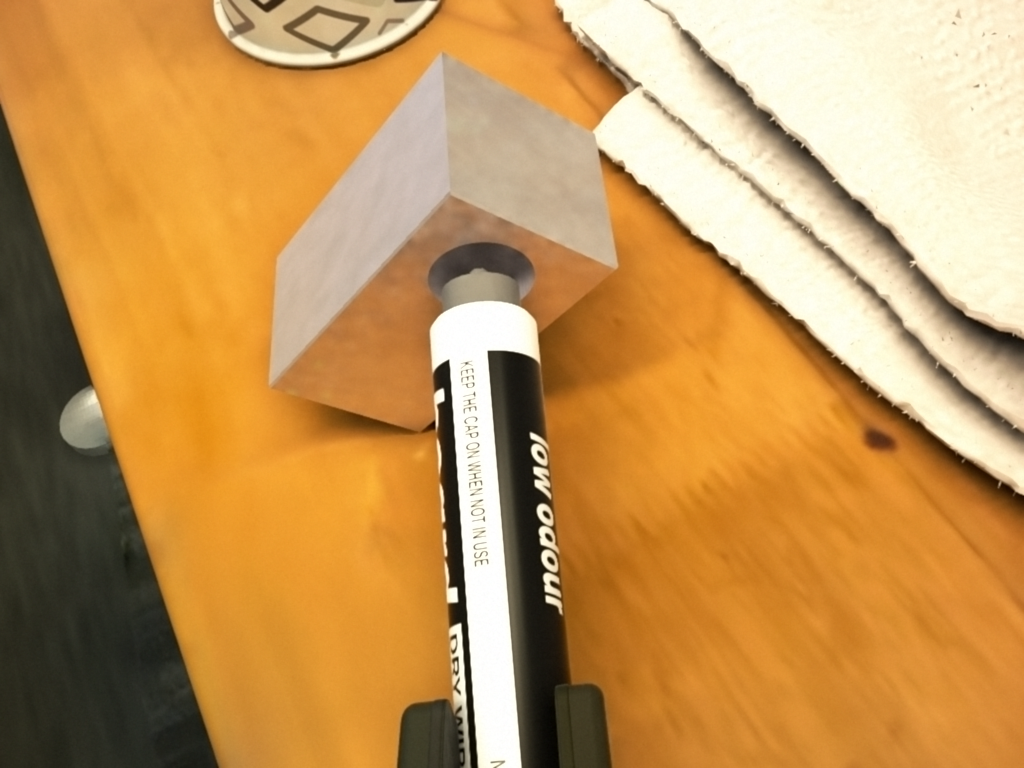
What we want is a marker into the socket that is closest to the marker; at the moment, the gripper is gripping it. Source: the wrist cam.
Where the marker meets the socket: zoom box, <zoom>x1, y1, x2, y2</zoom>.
<zoom>170, 70, 690, 590</zoom>
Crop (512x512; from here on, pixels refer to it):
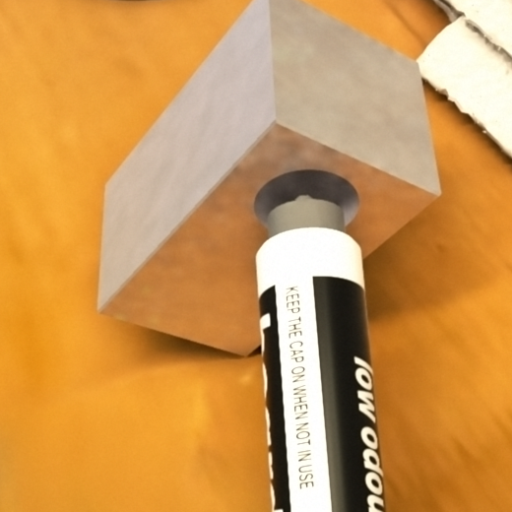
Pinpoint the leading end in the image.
[303, 196]
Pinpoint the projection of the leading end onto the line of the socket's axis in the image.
[307, 207]
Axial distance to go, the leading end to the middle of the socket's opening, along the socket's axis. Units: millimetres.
0 mm
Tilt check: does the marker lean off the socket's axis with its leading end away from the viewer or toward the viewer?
toward
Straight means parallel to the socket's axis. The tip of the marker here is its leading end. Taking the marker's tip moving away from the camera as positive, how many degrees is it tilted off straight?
-11°
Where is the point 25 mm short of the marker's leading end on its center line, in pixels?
[314, 328]
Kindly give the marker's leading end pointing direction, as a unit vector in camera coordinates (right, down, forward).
[-0.08, -0.92, 0.38]
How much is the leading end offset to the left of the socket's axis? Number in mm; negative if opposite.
0
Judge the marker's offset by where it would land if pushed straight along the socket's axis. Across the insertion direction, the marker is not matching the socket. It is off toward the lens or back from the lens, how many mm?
Toward the lens, 3 mm.
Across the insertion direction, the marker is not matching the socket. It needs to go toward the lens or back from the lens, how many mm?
Back from the lens, 3 mm.
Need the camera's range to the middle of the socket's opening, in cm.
17.9 cm
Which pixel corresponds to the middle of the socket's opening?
[306, 205]
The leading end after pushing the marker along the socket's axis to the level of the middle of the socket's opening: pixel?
[303, 194]
